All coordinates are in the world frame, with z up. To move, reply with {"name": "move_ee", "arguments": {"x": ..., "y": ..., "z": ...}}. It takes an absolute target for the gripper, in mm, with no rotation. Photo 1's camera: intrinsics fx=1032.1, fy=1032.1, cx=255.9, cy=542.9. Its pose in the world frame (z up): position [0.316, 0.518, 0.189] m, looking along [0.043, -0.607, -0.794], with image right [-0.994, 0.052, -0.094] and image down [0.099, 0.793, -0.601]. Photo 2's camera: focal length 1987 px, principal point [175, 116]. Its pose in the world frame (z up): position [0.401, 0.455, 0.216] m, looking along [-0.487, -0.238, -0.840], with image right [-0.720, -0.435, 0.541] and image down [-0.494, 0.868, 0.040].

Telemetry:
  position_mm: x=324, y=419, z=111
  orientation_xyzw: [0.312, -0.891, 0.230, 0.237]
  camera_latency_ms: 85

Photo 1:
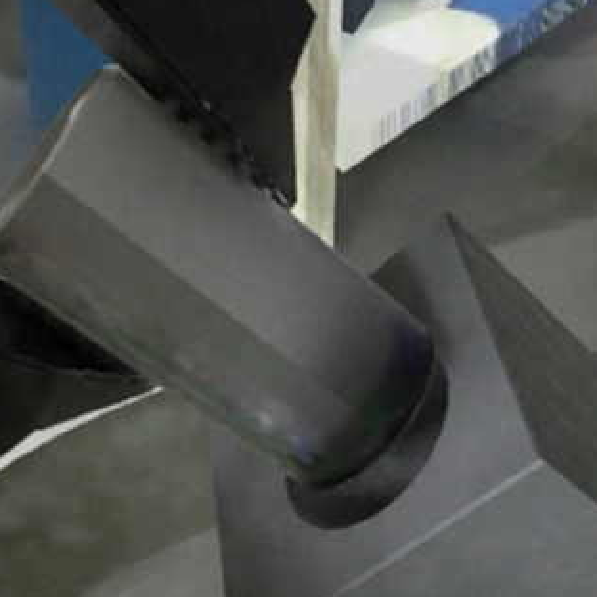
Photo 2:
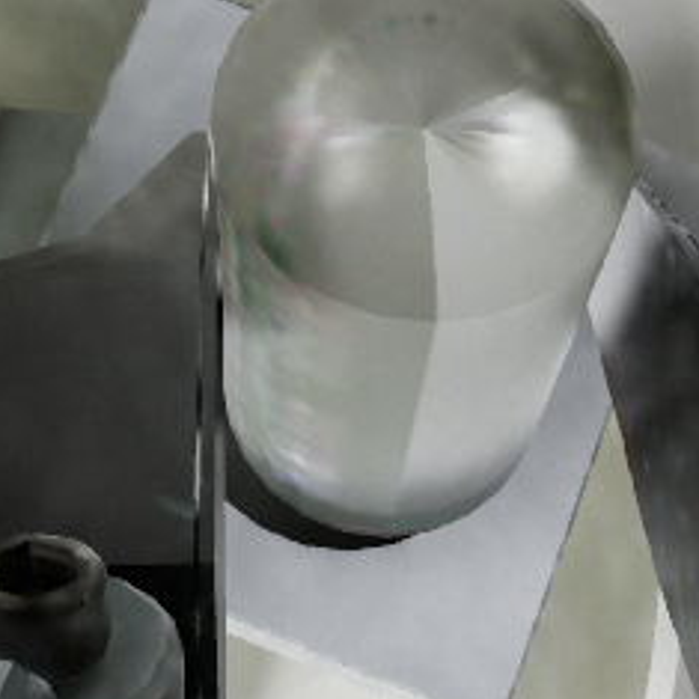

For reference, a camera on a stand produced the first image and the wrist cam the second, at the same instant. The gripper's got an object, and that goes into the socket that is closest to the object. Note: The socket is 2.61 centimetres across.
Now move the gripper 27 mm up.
{"name": "move_ee", "arguments": {"x": 324, "y": 419, "z": 138}}
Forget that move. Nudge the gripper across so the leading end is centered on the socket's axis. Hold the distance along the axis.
{"name": "move_ee", "arguments": {"x": 326, "y": 419, "z": 109}}
